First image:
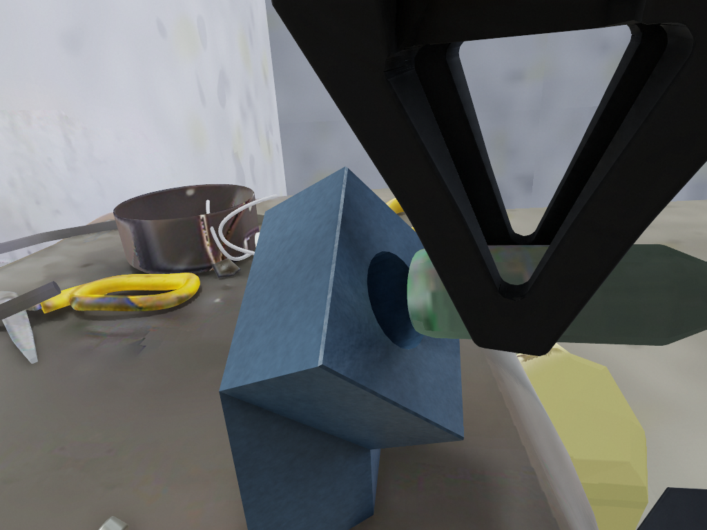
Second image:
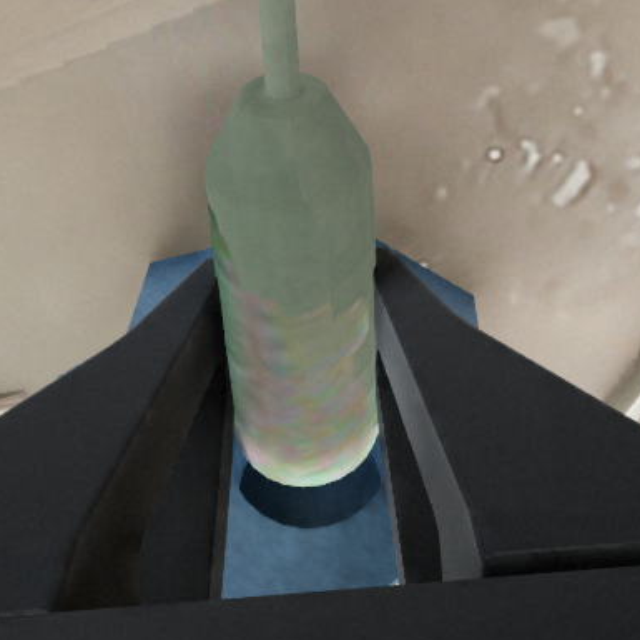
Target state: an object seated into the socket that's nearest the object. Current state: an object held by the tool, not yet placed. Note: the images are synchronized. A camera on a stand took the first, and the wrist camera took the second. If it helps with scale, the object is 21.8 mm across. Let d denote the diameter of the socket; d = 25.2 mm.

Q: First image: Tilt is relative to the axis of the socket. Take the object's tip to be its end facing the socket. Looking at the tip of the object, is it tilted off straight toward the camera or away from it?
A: Toward
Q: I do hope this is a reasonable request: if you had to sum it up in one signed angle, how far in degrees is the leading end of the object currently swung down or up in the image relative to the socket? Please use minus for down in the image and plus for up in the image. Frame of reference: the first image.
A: +18°
